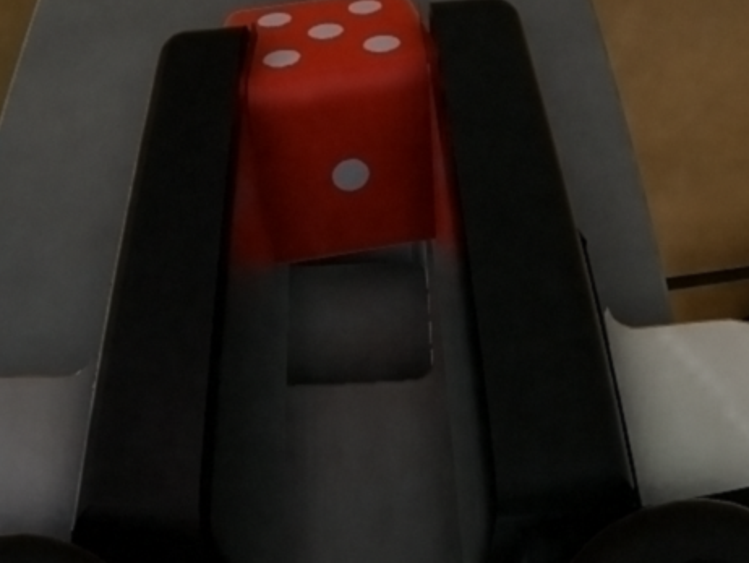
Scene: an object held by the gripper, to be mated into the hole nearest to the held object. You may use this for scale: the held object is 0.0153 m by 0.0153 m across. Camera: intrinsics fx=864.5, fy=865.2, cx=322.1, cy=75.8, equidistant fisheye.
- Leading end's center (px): (345, 202)
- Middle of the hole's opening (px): (336, 298)
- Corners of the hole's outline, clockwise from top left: (250, 225), (423, 215), (434, 378), (241, 386)
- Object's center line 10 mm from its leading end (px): (332, 94)
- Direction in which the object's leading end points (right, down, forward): [0.10, 0.89, 0.45]
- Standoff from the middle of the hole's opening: 16.5 mm
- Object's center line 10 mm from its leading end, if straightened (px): (331, 127)
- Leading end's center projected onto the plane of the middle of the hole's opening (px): (361, 295)
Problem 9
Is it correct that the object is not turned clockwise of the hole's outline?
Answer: Yes
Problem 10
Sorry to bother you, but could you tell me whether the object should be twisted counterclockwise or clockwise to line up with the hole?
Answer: Clockwise
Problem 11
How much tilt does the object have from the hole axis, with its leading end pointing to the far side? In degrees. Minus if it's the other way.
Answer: -21
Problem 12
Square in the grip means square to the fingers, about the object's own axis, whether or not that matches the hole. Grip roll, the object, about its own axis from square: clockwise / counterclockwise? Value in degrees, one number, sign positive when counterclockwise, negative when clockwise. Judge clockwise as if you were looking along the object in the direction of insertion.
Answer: 8
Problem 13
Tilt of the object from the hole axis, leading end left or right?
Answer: Left
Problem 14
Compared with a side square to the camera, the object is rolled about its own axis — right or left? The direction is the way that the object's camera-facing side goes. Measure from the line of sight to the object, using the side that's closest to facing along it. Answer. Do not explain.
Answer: Right
